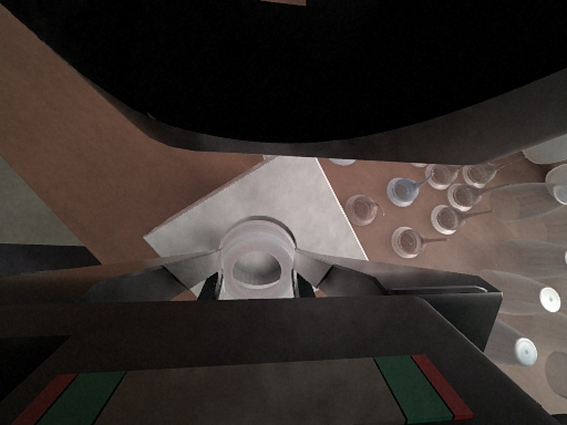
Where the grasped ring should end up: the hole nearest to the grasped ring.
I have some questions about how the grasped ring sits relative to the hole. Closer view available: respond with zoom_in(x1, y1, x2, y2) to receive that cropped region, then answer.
zoom_in(190, 190, 320, 320)
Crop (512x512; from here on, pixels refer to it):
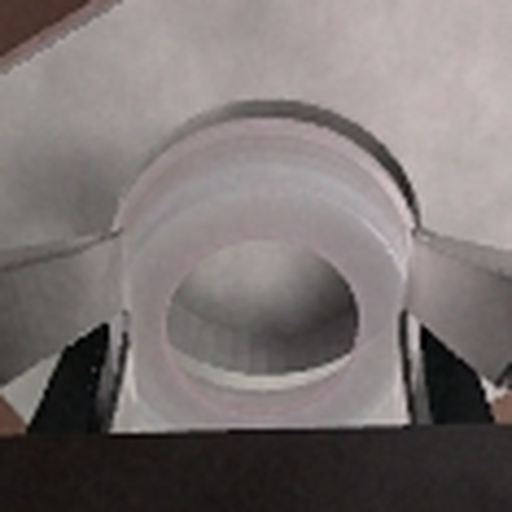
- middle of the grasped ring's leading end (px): [266, 264]
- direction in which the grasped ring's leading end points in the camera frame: [-0.10, -0.23, 0.97]
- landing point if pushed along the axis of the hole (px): [268, 245]
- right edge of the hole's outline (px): [421, 252]
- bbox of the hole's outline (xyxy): [113, 99, 422, 375]
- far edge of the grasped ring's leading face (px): [257, 400]
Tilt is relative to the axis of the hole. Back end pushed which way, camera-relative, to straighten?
Away from the camera.
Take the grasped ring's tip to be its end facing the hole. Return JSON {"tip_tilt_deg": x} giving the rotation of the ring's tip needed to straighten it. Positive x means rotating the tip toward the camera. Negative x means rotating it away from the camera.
{"tip_tilt_deg": 4}
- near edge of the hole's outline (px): [281, 99]
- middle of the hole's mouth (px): [270, 245]
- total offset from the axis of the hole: 0.3 mm
